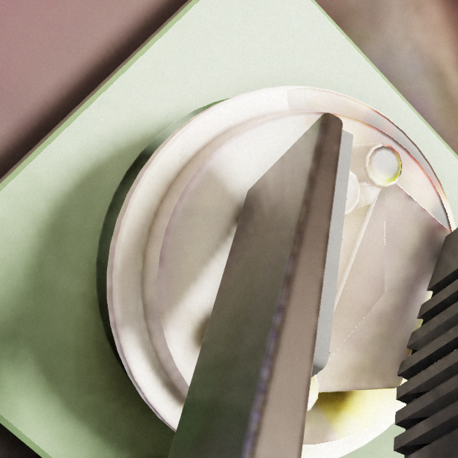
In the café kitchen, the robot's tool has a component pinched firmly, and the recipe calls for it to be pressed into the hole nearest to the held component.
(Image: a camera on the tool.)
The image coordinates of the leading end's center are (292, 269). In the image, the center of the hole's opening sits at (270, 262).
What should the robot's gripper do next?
Move the component 4 mm away from the viewer. Then push it straight in.
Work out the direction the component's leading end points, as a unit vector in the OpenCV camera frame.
[-0.46, 0.14, 0.88]
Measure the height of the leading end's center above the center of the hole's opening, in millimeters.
22 mm
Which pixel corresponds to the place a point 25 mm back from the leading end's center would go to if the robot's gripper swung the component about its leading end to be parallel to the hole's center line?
(352, 276)
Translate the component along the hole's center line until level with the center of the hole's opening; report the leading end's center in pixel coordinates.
(251, 265)
